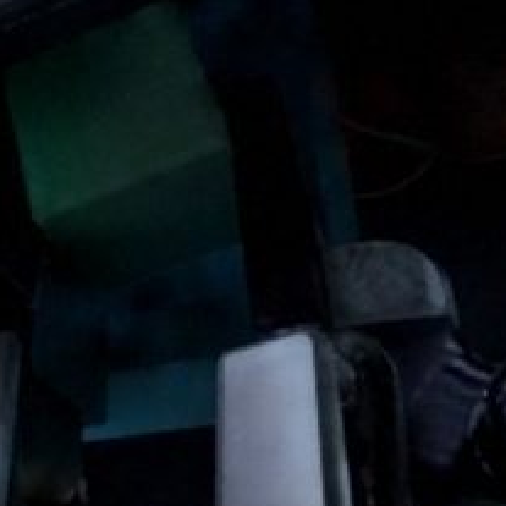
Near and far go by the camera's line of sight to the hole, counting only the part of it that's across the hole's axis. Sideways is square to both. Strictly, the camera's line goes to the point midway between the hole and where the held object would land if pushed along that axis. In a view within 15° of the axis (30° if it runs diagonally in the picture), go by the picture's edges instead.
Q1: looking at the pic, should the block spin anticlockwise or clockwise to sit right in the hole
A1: clockwise
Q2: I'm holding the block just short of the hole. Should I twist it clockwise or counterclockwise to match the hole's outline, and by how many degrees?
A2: Clockwise, 14 degrees.
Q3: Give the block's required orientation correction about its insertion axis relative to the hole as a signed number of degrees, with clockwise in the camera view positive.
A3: 14°
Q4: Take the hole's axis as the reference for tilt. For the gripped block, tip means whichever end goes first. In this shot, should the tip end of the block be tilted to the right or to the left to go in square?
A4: It should be tilted to the right.
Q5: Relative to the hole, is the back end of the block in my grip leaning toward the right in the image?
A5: Yes
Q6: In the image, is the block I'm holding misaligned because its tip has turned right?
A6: No
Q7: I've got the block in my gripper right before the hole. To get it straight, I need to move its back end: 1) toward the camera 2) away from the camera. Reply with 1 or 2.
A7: 2
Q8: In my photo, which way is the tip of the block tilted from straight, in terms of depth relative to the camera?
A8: Away from the camera
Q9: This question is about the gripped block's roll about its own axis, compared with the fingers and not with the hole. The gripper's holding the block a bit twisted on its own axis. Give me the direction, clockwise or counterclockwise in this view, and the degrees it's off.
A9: Counterclockwise, 12°
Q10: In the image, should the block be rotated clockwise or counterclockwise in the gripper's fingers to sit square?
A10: clockwise
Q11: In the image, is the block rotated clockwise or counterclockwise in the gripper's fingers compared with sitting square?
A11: counterclockwise
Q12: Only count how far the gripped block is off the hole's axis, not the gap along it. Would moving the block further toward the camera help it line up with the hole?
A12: Yes
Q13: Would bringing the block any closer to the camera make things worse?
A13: No
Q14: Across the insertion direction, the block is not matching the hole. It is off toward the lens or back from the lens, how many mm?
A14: Back from the lens, 1.6 mm.
